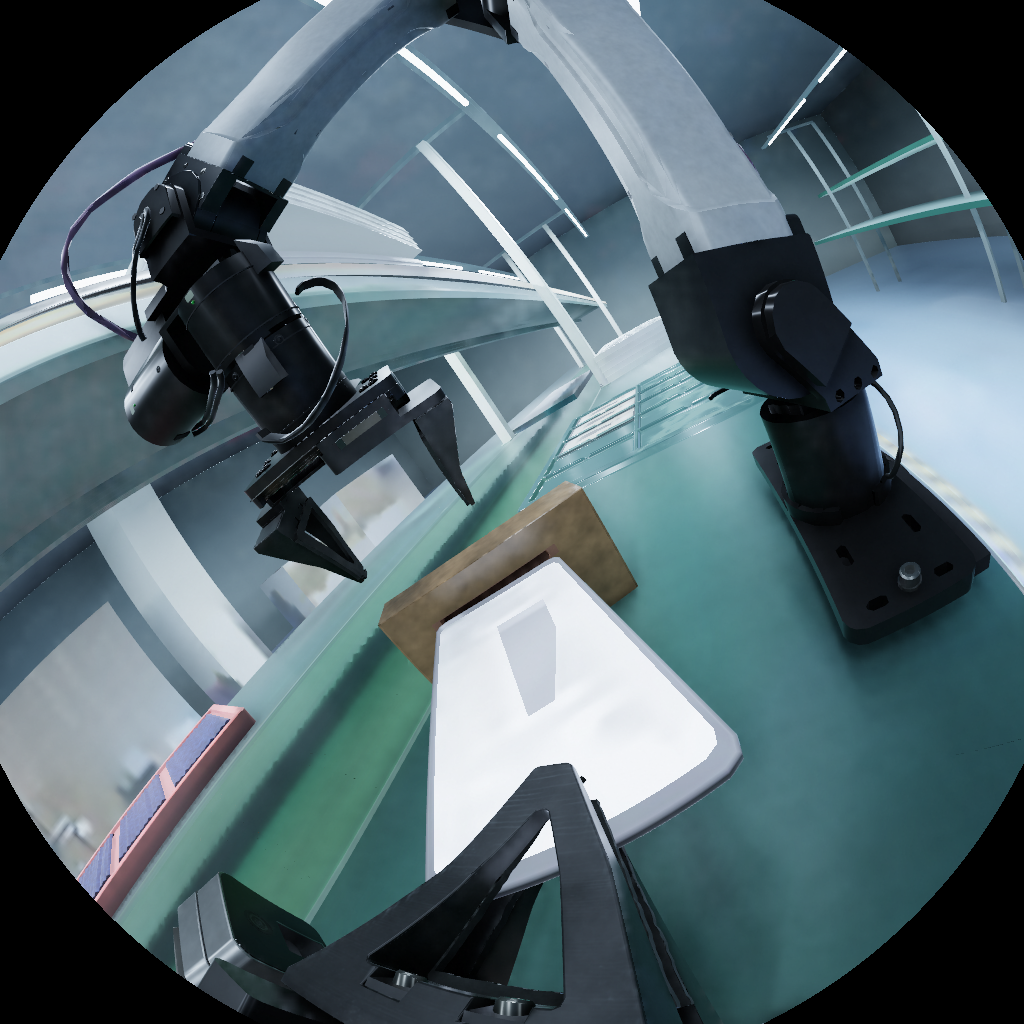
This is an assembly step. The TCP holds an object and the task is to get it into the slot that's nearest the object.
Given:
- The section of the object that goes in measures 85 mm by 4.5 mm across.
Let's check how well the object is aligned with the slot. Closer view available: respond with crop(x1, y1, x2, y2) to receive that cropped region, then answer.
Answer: crop(360, 430, 740, 810)
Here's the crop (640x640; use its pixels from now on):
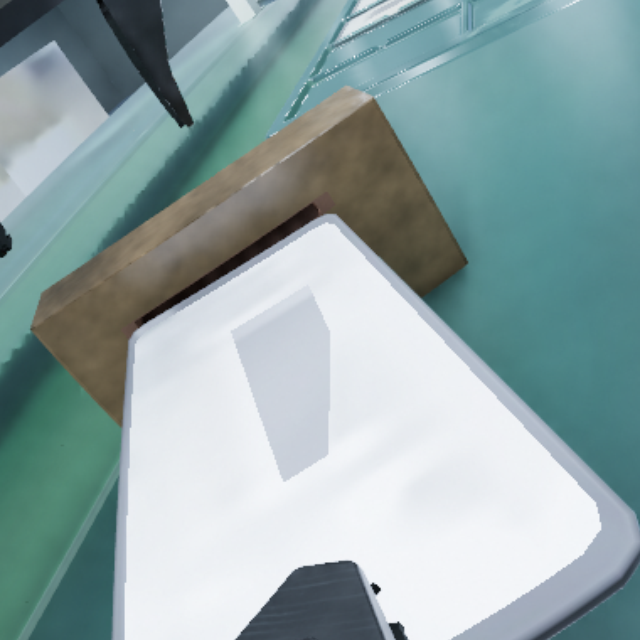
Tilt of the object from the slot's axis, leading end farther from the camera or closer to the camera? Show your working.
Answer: Leading end at [232, 277]
50 mm back along its center line: [251, 338]
If it were straight, that would be at [256, 345]
The difference has a component of 8.2 px closer to the camera
At about 3.01 px/mm, that's 8.2 / 3.01 = 2.7 mm
Its rear end leans asin(2.7 / 50) = 3° that way, so its leading end points farther from the camera
Final answer: Farther
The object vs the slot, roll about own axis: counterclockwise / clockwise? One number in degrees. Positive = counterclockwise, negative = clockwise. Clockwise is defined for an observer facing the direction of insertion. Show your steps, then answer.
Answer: Across its leading end, its midline runs from [142, 331] to [324, 220]
Matched to the slot, that would run from [145, 334] to [322, 216]
So it's rolled about 2° clockwise
Final answer: -2
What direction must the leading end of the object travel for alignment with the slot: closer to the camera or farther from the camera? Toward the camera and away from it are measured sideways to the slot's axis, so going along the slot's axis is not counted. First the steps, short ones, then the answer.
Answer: Leading end at [232, 277], slot at [226, 269]
Gap along the axis ≈ 26.8 mm
Pushed straight in, it lands at [223, 250]
Its miss has a component of 19.4 px closer to the camera
Scale that way ≈ 2.34 px/mm
Offset = 19.4 / 2.34 = 8.3 mm
Final answer: Farther
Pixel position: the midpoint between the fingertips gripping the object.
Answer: [344, 594]
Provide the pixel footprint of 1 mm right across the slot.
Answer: 2.5
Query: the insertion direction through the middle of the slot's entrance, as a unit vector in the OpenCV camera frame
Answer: [-0.17, -0.20, 0.97]
